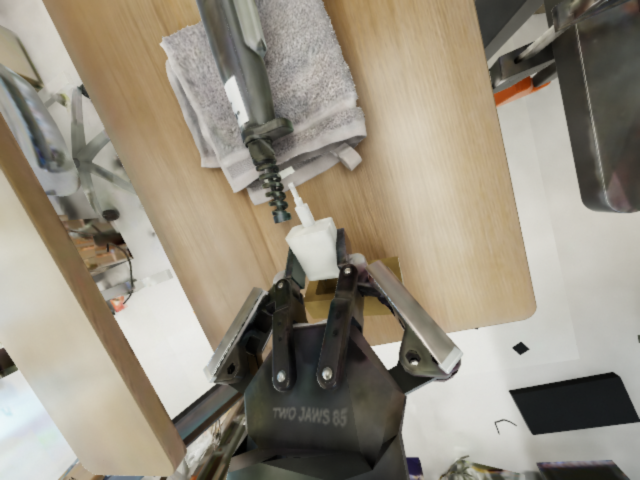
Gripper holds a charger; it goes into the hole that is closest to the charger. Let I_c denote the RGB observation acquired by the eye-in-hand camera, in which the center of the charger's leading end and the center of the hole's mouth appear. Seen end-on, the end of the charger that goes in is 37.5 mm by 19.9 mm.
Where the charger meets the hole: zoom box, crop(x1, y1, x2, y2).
crop(250, 190, 410, 350)
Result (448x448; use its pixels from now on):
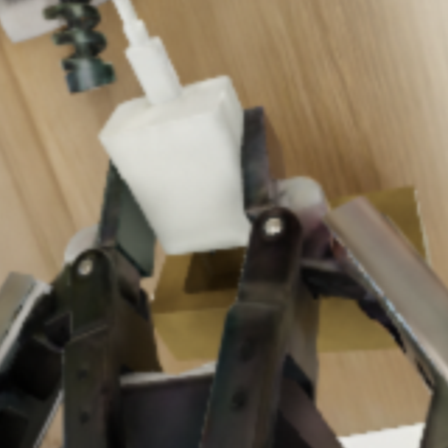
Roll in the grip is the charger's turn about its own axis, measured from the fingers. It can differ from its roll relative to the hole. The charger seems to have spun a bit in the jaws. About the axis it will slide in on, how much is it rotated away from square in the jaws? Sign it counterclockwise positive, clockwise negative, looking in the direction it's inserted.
-7°
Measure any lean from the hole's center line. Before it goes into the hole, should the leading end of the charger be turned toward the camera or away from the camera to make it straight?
away
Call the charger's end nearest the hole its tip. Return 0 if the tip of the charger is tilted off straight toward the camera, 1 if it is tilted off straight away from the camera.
0
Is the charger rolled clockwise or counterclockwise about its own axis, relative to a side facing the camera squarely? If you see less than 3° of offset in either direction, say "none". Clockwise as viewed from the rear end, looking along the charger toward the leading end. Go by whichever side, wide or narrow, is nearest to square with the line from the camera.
clockwise
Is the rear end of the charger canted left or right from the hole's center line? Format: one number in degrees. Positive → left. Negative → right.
-1
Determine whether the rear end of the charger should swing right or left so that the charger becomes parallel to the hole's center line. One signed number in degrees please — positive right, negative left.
-1
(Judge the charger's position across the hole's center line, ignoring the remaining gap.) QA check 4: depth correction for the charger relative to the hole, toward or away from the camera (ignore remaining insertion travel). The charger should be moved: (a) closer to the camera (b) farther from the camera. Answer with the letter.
b
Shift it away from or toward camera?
Away
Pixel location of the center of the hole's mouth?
[240, 263]
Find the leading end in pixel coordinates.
[232, 247]
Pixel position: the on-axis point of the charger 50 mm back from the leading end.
[171, 124]
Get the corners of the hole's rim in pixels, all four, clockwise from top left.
[194, 246], [297, 231], [294, 282], [181, 294]
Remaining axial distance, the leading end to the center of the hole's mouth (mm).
10 mm
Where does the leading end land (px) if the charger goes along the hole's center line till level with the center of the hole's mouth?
[242, 267]
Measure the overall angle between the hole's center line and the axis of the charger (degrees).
2°
